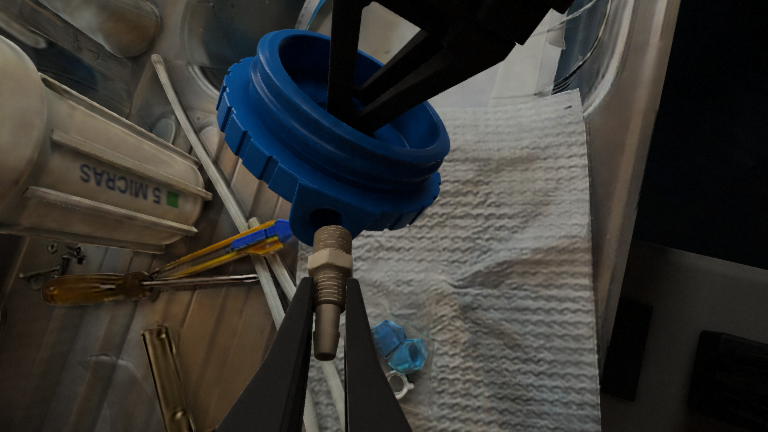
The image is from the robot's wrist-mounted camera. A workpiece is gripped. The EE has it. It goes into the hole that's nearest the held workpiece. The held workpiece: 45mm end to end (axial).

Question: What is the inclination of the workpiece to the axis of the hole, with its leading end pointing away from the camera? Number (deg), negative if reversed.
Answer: -7.8
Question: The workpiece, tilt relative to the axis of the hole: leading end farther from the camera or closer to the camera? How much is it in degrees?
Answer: 7.8° closer
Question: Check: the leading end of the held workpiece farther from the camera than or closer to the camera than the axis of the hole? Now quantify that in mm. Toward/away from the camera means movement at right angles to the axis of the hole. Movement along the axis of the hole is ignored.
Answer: 7.9 mm closer
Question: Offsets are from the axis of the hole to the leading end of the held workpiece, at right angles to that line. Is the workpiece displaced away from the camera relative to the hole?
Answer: No
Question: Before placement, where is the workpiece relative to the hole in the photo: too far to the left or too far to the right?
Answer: It's too far to the right.
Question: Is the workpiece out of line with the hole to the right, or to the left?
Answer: right
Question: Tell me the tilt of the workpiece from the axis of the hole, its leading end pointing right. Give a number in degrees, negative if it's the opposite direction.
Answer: 0.7
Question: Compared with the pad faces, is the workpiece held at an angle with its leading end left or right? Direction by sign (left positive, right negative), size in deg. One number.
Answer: 0.1
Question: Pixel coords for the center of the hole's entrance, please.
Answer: (325, 224)
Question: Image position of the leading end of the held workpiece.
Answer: (333, 236)
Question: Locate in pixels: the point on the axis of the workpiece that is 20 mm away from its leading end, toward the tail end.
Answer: (329, 284)
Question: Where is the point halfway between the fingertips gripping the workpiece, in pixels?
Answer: (330, 285)
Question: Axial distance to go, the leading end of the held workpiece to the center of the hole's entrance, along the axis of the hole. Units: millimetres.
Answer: 14.5 mm
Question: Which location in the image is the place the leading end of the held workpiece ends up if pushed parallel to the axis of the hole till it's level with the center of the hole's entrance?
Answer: (334, 209)
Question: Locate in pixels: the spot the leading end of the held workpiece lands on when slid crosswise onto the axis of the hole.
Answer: (323, 251)
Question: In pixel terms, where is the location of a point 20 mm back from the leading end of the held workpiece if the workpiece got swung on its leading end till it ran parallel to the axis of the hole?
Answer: (331, 279)
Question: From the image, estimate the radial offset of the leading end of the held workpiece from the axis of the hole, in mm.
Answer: 8.5
